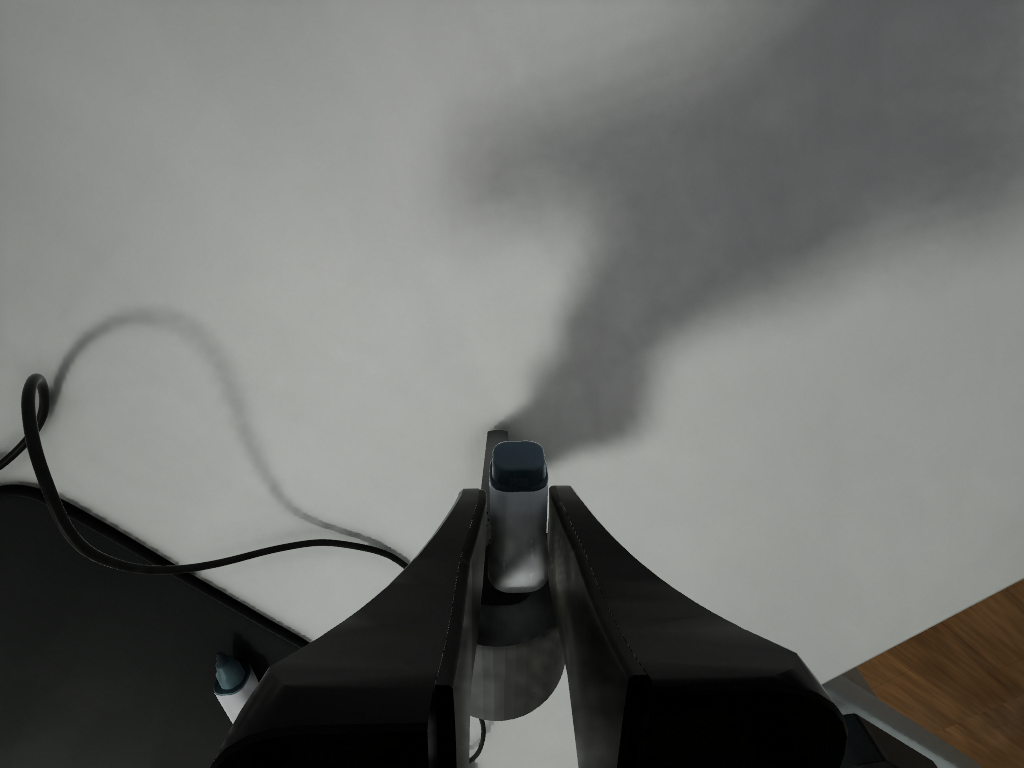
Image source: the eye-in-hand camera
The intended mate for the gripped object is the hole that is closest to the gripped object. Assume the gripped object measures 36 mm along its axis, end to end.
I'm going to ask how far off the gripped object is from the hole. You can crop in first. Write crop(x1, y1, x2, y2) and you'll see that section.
crop(410, 420, 630, 640)
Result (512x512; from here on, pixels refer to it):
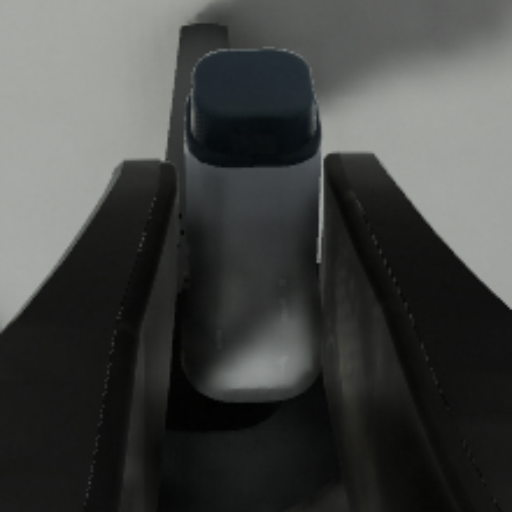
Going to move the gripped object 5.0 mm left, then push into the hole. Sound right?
Not yet. Tilt the gripped object's rear end 2° closer to the camera, pivoting on its leading end. Then make that move, and push it straight in.
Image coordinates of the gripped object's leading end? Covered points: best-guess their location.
(251, 343)
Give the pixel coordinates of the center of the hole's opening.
(206, 356)
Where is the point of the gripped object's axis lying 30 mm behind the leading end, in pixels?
(252, 128)
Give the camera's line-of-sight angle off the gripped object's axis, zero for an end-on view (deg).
41°
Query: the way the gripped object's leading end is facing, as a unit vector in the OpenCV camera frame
[0.00, 0.89, 0.45]
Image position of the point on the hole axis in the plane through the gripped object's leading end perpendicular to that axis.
(206, 343)
